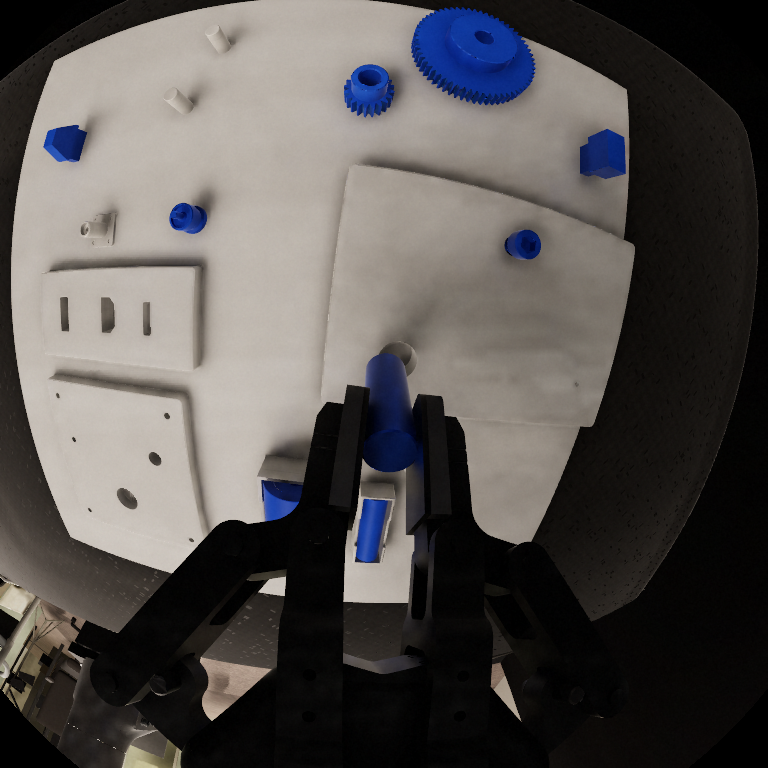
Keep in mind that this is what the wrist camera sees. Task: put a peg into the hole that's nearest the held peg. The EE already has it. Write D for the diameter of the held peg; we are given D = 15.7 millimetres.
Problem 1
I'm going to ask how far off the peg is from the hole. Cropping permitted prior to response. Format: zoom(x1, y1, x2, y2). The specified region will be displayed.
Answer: zoom(310, 320, 470, 480)
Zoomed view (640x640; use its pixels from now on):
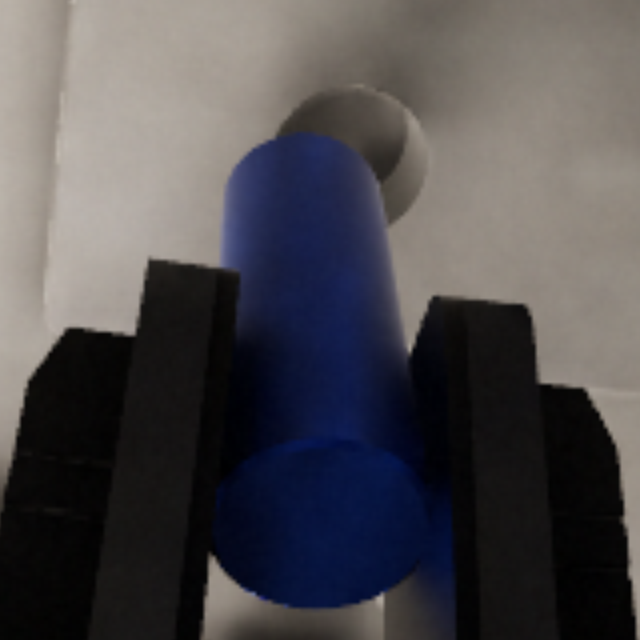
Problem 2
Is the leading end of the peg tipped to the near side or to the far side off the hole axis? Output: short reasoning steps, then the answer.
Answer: If it were straight, the peg would be seen about 18° from end-on
It's seen about 27° from end-on
Its tail end leans 27 - 18 = 9° to the far side, so its leading end points to the near side
Final answer: near side
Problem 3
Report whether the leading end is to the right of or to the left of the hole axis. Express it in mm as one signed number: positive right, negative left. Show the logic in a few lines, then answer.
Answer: Leading end at (302, 203), hole at (350, 162)
Gap along the axis ≈ 11.9 mm
Pushed straight in, it lands at (292, 171)
Its miss has a component of 56.5 px left
Scale that way ≈ 9.3 px/mm
Offset = 56.5 / 9.3 = 6.1 mm
Final answer: -6.1
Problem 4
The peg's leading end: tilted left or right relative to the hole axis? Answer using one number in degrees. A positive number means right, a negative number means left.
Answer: 7
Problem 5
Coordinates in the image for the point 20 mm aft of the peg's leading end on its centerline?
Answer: (308, 309)
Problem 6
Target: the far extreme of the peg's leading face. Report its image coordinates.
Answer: (328, 267)
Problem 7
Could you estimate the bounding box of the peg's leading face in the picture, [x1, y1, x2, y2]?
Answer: [223, 131, 381, 271]
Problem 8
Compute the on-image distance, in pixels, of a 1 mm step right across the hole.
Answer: 9.3
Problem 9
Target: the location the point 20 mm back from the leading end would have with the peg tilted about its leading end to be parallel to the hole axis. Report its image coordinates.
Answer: (321, 271)
